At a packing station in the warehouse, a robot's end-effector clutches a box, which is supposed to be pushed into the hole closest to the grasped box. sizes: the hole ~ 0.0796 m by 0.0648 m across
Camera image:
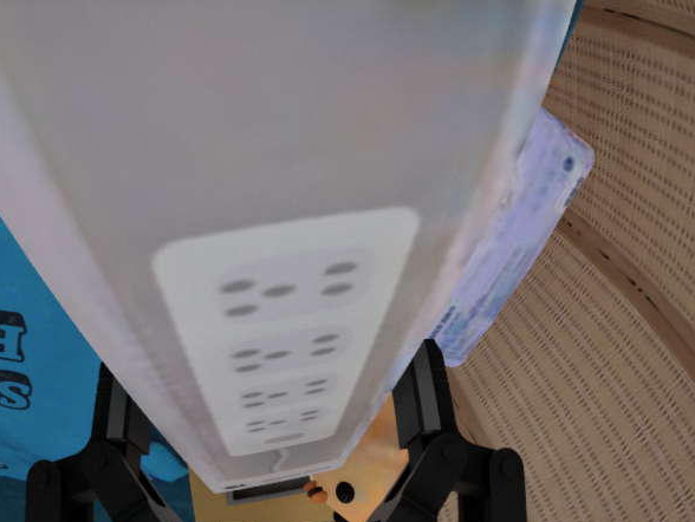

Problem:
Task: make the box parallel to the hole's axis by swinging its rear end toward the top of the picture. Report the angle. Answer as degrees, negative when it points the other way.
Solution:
-7.3

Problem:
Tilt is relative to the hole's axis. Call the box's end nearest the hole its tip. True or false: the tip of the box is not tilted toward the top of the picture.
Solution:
True

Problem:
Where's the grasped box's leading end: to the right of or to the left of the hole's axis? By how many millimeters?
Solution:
right, 0.9 mm

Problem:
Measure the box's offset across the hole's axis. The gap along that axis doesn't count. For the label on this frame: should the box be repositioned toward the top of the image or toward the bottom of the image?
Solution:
Bottom

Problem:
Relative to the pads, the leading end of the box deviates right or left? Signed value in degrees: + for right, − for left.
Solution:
-0.7

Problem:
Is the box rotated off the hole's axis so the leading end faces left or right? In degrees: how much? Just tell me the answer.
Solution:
right, 0.7°

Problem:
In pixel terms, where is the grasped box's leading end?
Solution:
[268, 433]

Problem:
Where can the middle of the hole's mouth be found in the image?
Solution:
[266, 462]

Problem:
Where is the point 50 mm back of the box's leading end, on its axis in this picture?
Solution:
[267, 405]

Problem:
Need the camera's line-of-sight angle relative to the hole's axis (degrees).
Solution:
5.3°

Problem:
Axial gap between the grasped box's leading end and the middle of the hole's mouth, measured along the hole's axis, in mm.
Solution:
Hard to tell from nearly end-on: probably 153 to 197 mm. A look from the side would settle it.

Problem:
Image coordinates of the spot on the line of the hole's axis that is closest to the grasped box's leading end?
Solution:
[266, 437]

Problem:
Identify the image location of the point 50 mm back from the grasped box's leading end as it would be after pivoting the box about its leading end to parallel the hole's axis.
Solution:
[268, 417]

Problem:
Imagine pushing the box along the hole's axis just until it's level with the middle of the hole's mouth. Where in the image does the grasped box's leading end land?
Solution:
[267, 459]
